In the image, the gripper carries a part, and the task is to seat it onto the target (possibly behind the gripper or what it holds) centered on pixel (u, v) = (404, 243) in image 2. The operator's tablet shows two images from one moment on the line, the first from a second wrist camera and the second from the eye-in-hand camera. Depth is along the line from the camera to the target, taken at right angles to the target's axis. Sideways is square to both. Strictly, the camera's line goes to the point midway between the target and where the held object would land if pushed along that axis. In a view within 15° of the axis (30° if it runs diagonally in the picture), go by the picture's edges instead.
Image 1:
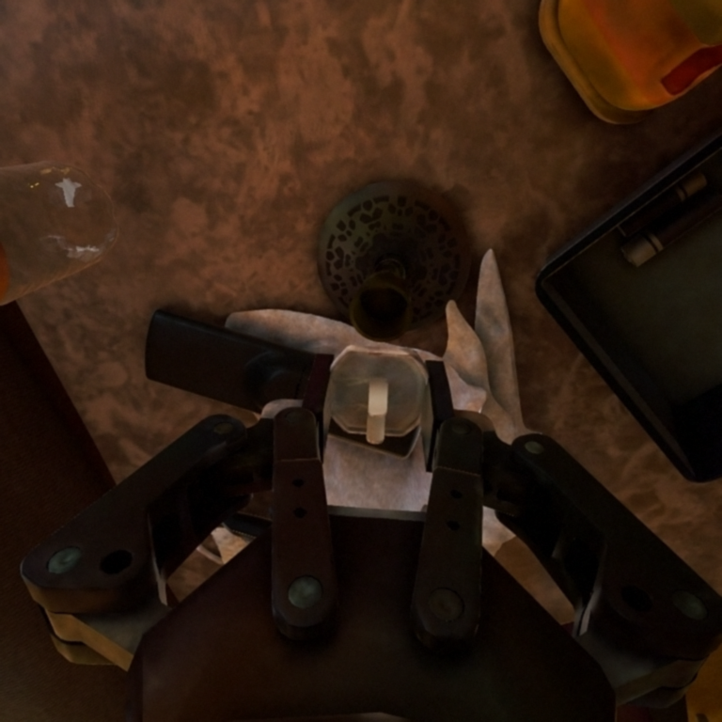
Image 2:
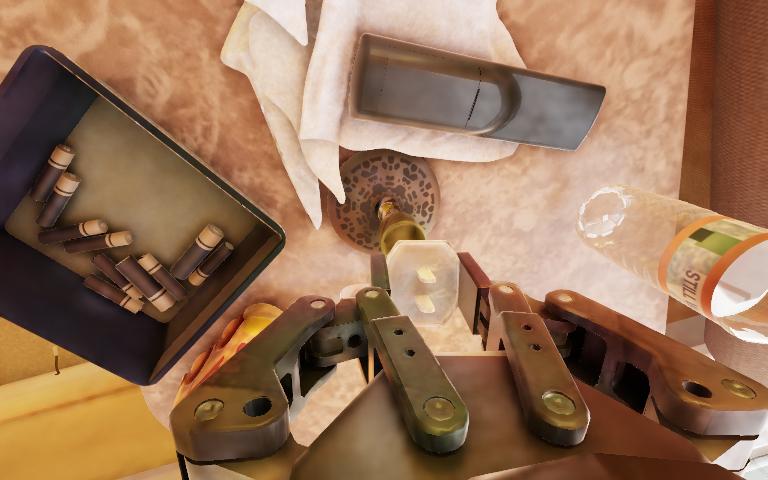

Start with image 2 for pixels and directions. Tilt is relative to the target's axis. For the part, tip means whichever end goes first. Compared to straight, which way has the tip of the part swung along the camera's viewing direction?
Away from the camera
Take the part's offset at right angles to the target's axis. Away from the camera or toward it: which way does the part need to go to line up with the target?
away
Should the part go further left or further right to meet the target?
right
